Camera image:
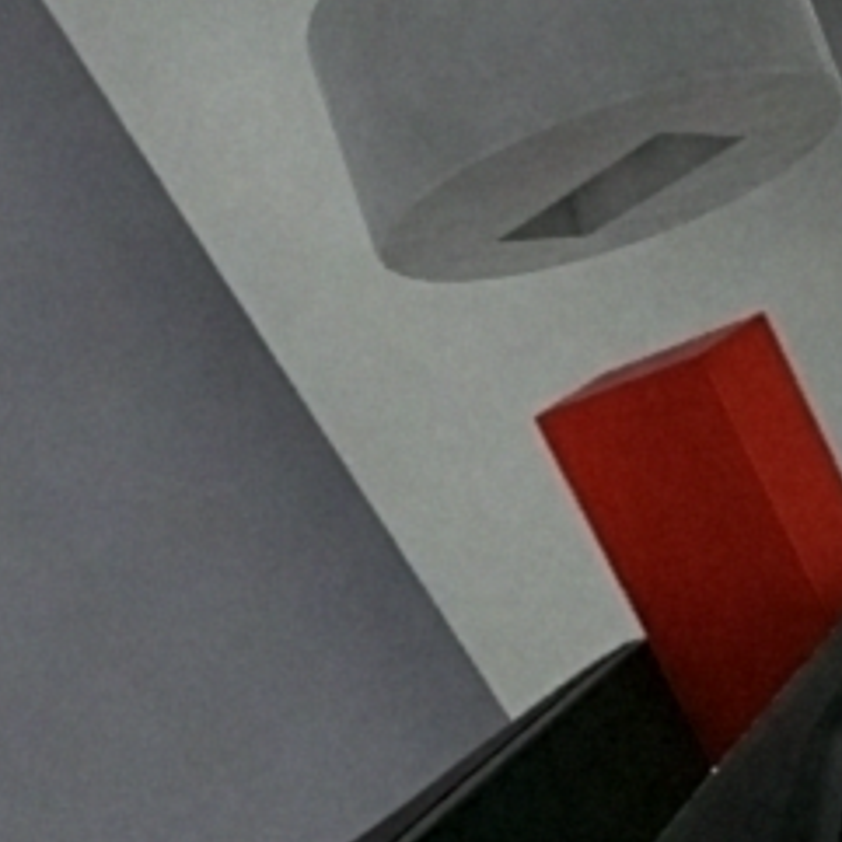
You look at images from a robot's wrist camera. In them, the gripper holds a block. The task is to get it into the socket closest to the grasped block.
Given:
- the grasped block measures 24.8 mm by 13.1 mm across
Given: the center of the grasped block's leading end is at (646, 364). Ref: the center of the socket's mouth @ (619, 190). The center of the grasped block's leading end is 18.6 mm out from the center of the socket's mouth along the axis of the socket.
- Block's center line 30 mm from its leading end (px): (768, 610)
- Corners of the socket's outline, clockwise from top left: (494, 242), (658, 132), (748, 135), (587, 236)
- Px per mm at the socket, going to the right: 9.4
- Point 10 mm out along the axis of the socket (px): (651, 276)
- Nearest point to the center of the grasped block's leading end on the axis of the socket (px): (678, 352)
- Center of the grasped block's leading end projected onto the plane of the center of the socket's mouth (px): (587, 202)
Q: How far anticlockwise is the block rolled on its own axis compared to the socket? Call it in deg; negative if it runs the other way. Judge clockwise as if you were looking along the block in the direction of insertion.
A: 0
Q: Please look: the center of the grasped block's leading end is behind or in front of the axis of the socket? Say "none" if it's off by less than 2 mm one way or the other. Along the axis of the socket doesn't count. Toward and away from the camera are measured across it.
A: none
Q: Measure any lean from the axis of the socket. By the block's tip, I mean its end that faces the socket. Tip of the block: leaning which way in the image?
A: Left
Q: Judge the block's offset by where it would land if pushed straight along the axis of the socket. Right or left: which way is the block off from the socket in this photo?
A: It's off to the left.
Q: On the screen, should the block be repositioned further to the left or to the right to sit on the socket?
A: It should be repositioned further to the right.
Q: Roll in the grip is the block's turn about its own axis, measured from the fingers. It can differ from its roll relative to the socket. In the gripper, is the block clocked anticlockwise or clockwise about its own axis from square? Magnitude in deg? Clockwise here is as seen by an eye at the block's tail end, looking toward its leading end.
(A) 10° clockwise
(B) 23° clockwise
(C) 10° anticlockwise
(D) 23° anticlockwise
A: C
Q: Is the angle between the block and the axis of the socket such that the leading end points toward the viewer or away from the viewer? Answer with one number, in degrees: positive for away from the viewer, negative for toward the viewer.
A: -14
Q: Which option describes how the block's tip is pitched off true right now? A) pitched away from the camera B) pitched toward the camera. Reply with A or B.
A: B
